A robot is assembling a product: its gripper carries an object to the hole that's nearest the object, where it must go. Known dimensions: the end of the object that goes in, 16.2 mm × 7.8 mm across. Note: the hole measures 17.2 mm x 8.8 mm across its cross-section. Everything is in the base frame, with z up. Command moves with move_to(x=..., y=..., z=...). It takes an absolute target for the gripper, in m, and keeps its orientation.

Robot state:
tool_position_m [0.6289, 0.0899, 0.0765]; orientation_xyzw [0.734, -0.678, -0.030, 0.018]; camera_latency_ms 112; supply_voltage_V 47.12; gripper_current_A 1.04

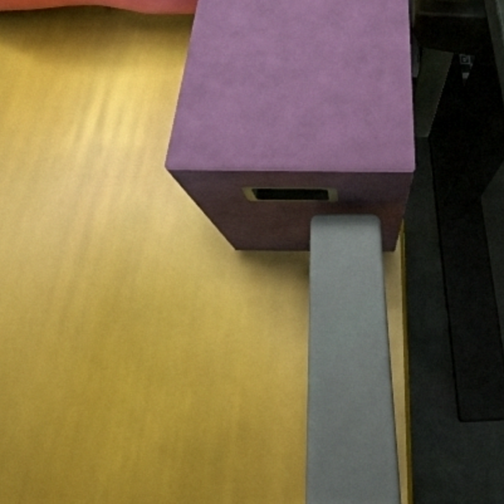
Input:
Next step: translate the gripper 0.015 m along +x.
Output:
move_to(x=0.6439, y=0.0899, z=0.0765)
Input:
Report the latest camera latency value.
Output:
112 ms
